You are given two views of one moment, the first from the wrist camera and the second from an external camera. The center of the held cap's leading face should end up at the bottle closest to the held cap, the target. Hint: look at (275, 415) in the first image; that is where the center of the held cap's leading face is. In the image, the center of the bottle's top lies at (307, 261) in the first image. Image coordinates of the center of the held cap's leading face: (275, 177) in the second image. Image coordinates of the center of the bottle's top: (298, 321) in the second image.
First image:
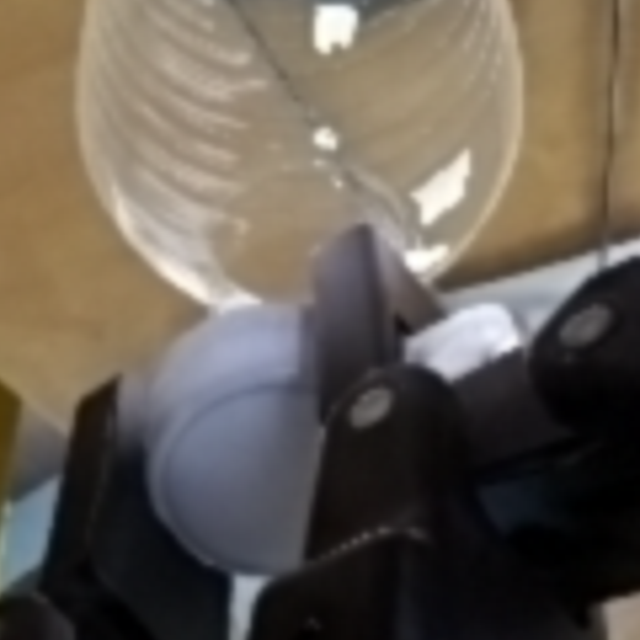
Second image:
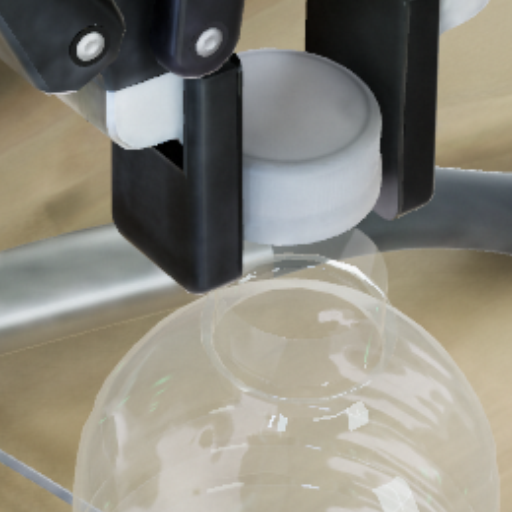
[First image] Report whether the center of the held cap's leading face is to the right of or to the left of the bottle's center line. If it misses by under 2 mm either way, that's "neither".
left
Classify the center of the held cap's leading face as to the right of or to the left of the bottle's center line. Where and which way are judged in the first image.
left
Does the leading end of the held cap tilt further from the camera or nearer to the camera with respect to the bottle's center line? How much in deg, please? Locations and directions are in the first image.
further, 7°
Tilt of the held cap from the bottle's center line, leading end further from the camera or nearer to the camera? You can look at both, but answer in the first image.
further
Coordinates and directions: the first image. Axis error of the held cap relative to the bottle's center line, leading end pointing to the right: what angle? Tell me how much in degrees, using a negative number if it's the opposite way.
-2
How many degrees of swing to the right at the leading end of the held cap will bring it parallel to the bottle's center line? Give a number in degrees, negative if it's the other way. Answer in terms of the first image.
+2
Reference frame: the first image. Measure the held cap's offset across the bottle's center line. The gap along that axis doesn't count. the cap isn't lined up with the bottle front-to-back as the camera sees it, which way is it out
forward, toward the camera
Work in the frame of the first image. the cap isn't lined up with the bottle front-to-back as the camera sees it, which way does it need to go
back, away from the camera
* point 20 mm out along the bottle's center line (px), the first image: (312, 368)
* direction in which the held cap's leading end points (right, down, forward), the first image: [-0.01, -0.50, 0.86]
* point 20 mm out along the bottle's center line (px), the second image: (304, 223)
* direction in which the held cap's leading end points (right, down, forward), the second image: [-0.10, 0.73, 0.68]
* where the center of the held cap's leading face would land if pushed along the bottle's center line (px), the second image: (268, 317)
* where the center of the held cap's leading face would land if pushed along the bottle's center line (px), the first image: (272, 258)
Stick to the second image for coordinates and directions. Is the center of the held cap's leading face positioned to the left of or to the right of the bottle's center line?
left
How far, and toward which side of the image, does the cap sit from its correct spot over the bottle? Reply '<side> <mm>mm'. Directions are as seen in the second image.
left 4.2mm
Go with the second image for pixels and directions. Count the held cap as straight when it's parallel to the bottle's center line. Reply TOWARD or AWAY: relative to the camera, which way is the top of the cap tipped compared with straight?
AWAY
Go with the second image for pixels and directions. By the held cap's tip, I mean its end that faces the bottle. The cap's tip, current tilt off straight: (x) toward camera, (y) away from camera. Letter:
x
